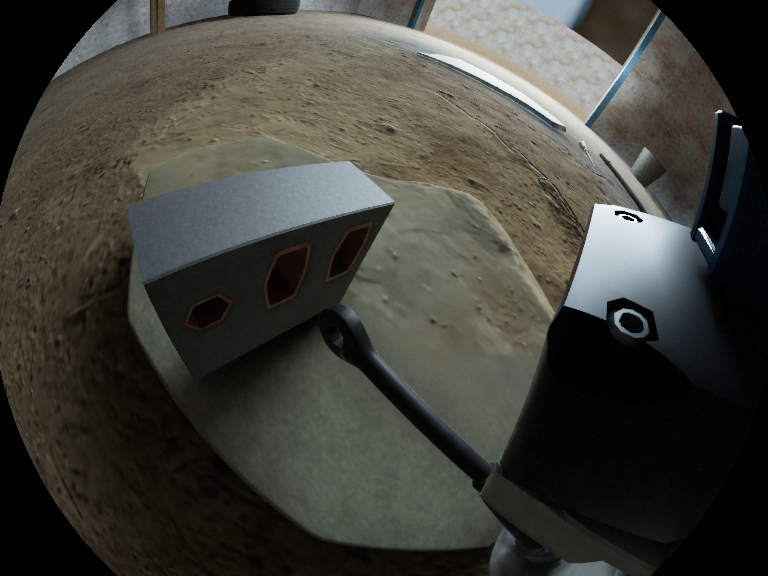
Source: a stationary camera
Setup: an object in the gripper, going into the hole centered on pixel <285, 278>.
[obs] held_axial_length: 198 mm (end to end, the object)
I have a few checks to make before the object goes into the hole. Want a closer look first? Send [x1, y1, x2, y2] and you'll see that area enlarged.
[220, 240, 510, 530]
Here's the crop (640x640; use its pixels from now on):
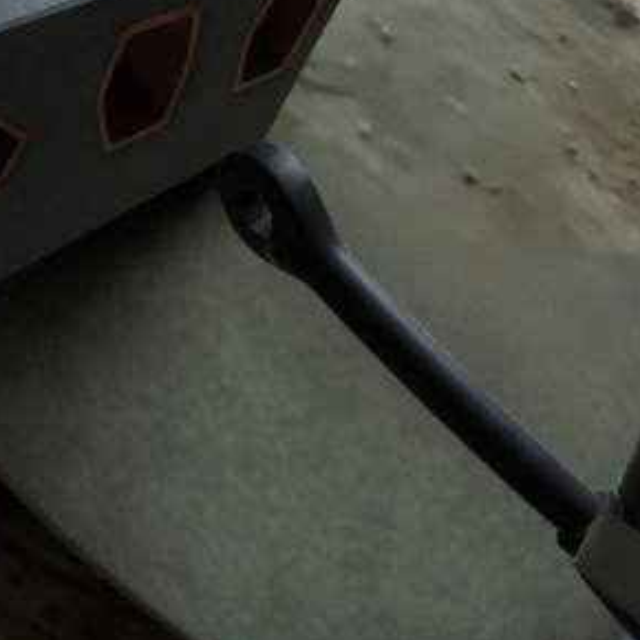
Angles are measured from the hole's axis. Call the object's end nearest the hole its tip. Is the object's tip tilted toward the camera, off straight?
No.
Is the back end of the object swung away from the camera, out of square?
No
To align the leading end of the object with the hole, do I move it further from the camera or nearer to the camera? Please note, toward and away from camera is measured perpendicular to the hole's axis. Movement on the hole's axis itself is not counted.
nearer
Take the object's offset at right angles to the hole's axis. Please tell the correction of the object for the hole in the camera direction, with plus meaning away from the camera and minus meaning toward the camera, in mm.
-12.9 mm
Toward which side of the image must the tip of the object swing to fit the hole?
Right
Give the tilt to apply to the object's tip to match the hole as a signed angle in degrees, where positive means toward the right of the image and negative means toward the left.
+2.4°
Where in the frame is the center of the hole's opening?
(145, 85)
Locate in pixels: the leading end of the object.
(230, 157)
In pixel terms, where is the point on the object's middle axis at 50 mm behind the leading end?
(465, 409)
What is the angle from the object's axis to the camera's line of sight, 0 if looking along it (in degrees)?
70.7 degrees
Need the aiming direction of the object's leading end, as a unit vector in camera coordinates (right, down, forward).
[-0.68, -0.69, 0.25]
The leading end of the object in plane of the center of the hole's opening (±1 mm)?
no
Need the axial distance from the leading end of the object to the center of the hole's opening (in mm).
11.5 mm
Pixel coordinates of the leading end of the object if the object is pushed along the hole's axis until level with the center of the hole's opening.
(187, 101)
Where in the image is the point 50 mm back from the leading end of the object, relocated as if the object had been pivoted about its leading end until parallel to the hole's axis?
(452, 417)
